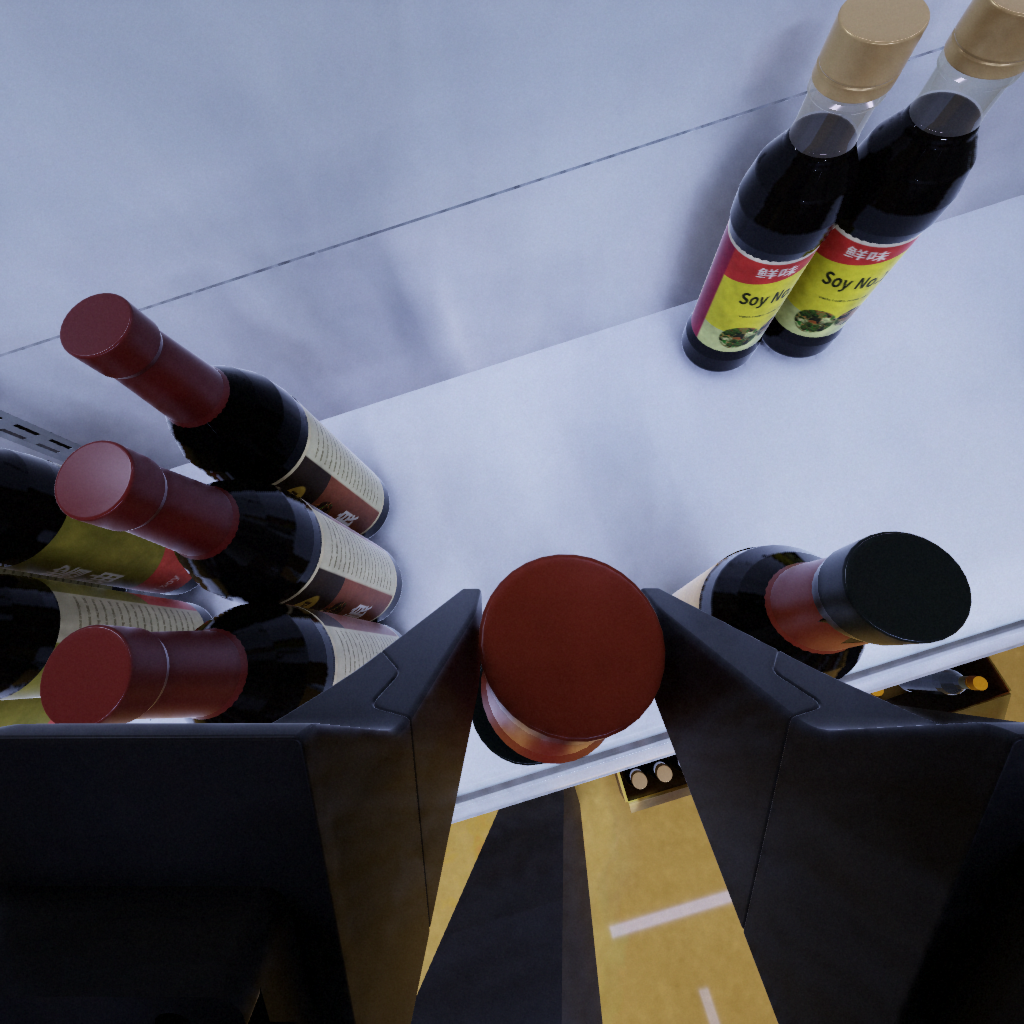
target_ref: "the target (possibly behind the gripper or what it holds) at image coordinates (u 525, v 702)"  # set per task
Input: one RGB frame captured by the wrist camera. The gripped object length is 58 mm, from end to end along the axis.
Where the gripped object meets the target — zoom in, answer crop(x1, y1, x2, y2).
crop(380, 480, 700, 800)
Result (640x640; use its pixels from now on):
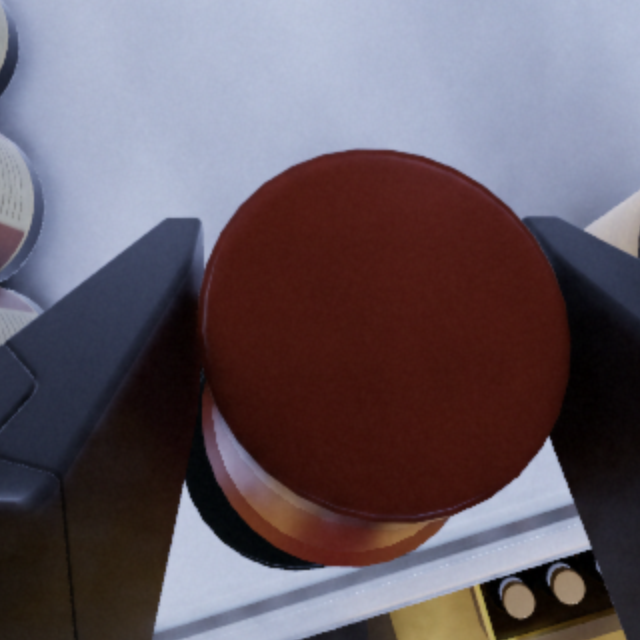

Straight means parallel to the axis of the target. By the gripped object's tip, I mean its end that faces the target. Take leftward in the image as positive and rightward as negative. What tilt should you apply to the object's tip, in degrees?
-6°

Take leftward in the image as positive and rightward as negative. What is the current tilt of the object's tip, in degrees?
6°

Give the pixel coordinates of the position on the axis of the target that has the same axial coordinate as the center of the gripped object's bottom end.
(286, 449)

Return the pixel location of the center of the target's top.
(290, 445)

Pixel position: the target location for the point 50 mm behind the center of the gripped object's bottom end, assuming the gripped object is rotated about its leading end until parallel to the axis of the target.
(324, 441)

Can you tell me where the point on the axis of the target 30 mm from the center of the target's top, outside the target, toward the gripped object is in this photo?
(270, 467)

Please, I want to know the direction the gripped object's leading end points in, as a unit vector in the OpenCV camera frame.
[0.00, 0.47, 0.88]

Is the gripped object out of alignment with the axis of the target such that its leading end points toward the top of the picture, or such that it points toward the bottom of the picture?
down

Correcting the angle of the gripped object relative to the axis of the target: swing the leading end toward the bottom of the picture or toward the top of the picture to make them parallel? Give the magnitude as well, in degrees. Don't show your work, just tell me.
up, 12 deg

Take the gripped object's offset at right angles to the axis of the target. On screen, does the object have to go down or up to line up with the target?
Down

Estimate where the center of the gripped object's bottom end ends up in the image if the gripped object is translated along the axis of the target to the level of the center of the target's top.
(341, 409)

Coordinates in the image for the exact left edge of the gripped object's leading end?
(200, 408)

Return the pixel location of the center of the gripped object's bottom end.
(340, 411)

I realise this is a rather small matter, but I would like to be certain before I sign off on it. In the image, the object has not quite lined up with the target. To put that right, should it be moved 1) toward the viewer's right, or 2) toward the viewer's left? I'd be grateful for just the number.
2

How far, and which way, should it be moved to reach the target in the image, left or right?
8 mm left
